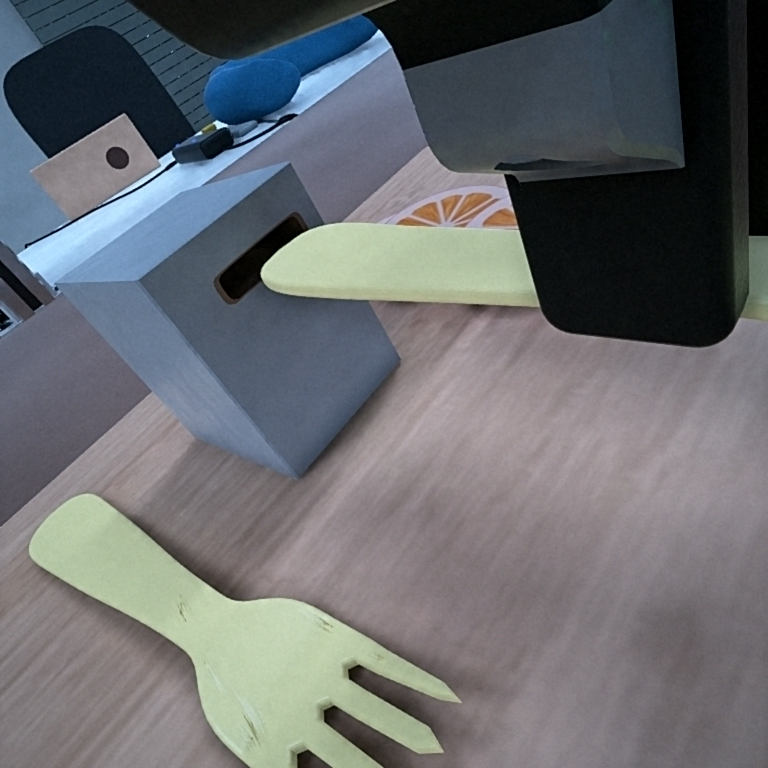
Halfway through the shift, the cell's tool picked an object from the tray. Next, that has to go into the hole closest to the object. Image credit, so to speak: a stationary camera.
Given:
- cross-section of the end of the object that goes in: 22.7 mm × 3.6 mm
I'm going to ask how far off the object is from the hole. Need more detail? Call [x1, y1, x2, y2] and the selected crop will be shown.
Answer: [160, 10, 630, 480]
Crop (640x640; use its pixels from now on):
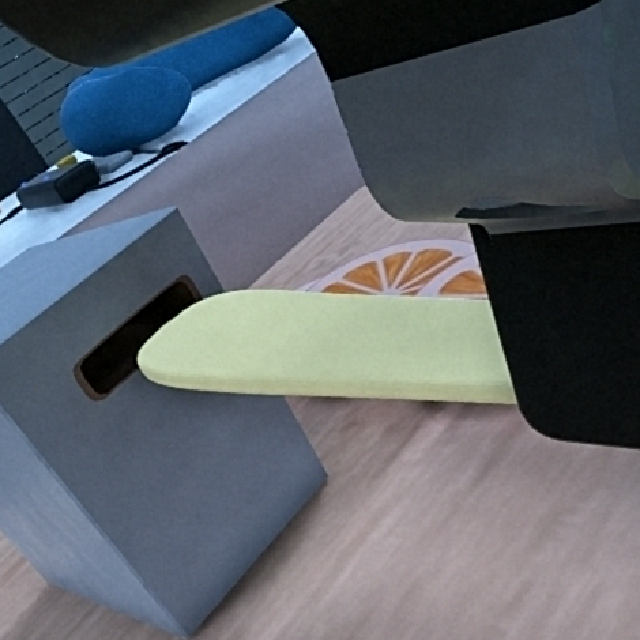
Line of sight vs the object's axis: 36°
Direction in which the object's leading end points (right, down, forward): [-0.72, -0.16, 0.67]
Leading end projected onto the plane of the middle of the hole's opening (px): [141, 336]

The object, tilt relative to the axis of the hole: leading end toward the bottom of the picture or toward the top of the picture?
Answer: Up

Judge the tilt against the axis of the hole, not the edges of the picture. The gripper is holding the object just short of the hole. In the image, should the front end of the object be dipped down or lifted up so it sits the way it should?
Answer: down
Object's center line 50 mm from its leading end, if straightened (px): [401, 316]
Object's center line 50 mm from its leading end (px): [414, 339]
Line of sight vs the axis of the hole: 32°
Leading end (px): [164, 334]
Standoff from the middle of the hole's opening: 6.9 mm
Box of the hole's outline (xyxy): [75, 275, 201, 399]

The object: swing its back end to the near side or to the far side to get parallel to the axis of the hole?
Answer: Near side

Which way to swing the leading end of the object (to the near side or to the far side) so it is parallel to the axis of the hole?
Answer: Far side
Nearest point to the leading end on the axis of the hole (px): [164, 334]
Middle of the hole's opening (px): [142, 336]
